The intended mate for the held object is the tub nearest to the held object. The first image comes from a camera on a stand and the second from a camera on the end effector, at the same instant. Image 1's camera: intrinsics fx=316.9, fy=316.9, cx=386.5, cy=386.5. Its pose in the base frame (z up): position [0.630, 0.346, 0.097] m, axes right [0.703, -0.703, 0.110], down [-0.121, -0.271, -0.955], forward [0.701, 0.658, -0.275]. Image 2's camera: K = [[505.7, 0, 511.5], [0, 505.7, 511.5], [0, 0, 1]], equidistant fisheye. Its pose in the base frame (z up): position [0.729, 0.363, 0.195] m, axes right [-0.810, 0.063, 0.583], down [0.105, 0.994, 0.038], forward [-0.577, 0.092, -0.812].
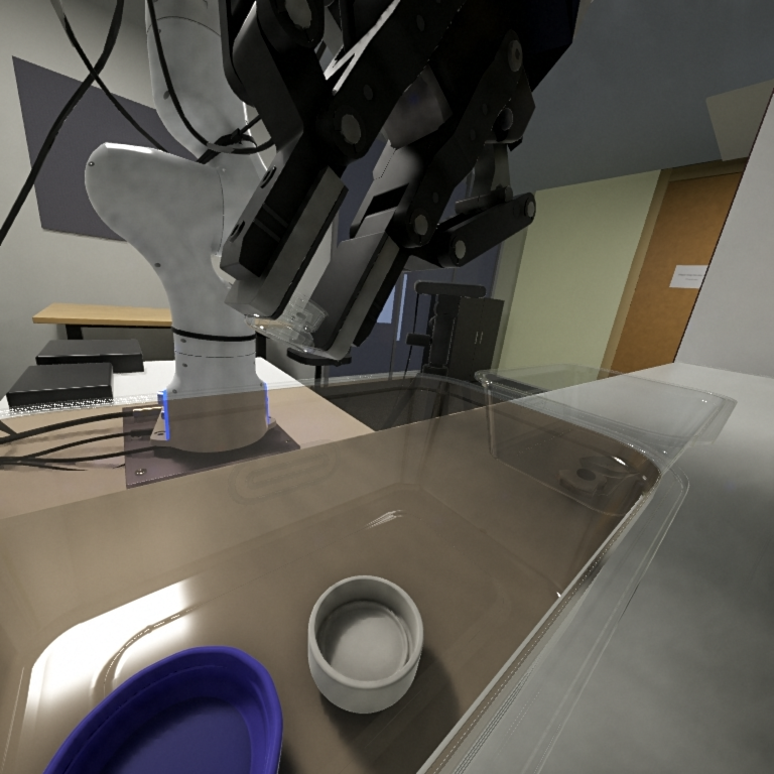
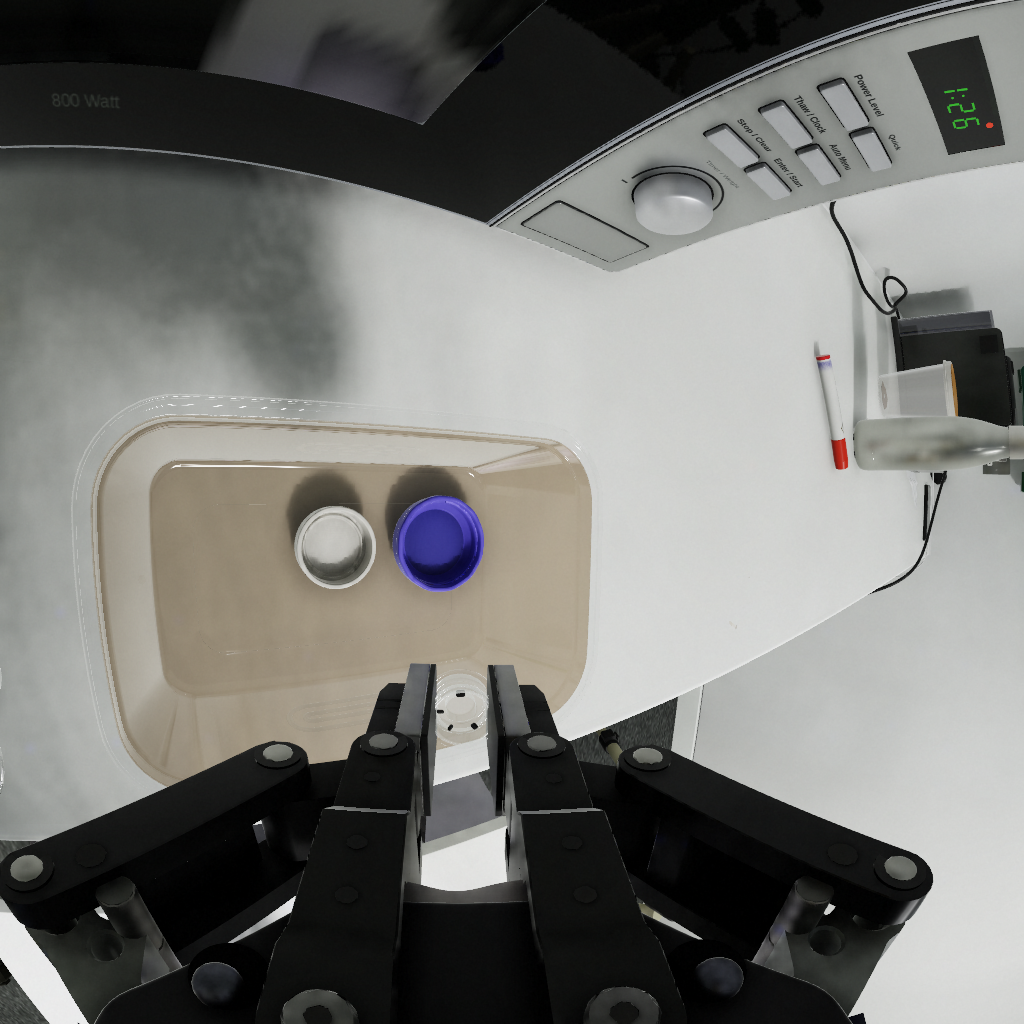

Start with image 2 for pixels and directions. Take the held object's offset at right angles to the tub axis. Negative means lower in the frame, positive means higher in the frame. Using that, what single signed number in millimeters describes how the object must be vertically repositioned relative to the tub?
+23.3 mm
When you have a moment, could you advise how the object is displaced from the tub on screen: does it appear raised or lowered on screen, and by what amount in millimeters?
Lowered, 23.3 mm
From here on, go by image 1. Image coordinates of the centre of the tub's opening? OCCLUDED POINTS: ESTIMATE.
(355, 443)
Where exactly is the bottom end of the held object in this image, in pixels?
(278, 340)
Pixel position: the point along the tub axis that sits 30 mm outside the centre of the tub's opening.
(366, 324)
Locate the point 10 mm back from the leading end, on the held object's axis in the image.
(294, 306)
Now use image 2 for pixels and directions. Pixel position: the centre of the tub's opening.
(387, 605)
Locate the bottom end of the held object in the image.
(459, 699)
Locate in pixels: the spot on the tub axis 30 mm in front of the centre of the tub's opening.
(434, 630)
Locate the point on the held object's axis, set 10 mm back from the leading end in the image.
(462, 716)
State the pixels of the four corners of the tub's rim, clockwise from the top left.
(94, 413), (594, 443), (586, 706), (137, 802)
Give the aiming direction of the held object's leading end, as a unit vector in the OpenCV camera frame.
[-0.16, -0.09, 0.98]
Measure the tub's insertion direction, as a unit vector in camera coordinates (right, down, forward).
[-0.58, -0.04, 0.81]
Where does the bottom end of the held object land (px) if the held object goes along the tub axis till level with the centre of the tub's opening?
(423, 674)
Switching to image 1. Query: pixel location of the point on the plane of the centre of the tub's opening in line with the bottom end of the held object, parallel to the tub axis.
(277, 418)
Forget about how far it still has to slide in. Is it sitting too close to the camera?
No
